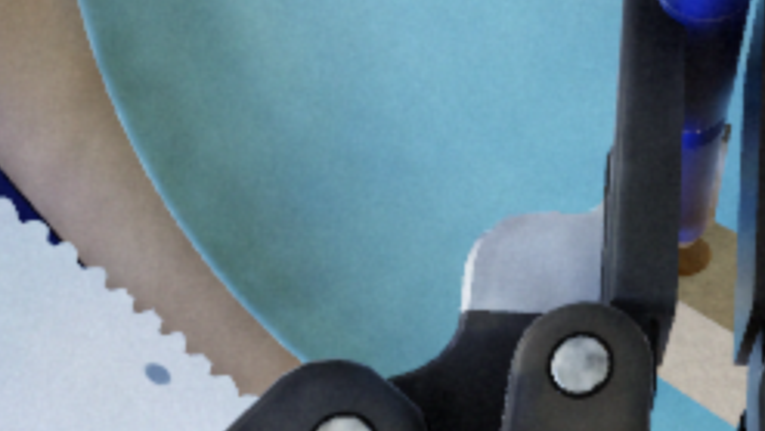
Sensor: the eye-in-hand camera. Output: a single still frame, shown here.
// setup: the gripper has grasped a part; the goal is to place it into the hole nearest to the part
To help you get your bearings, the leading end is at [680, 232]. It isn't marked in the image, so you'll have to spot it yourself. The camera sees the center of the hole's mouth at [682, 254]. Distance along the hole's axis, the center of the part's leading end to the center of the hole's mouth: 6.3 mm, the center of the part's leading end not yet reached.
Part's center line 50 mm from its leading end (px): [692, 124]
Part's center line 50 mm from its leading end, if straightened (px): [682, 3]
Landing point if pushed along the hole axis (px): [680, 254]

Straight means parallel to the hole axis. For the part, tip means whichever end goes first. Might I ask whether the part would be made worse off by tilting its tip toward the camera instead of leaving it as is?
No

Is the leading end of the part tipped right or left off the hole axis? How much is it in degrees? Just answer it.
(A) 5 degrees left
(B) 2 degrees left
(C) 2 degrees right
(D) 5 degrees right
B
